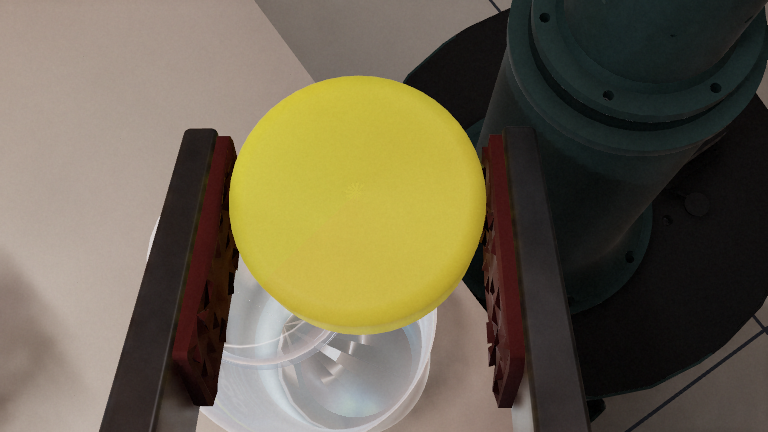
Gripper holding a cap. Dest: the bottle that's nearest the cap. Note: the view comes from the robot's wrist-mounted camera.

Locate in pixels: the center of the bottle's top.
(246, 256)

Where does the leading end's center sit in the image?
(361, 217)

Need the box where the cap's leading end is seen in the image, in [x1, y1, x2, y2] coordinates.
[245, 106, 478, 335]

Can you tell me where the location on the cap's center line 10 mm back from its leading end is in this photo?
(358, 204)

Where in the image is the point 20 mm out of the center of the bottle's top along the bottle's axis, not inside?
(217, 229)

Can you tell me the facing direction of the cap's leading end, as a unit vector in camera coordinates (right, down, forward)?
[0.02, 0.21, 0.98]

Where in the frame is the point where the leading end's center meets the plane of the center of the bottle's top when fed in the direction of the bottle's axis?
(364, 228)

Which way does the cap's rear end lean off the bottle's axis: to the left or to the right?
Right

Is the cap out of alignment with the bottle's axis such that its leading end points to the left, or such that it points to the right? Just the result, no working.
Left

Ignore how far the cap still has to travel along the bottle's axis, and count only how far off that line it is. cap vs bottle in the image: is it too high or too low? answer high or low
high

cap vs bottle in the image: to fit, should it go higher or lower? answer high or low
low

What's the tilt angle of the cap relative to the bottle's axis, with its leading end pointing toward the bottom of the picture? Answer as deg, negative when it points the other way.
-3.2

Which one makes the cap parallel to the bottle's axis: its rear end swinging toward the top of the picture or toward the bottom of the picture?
Up

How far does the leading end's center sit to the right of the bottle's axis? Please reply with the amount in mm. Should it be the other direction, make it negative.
+22

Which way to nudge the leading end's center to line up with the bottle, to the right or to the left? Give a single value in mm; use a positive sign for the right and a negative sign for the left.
-22
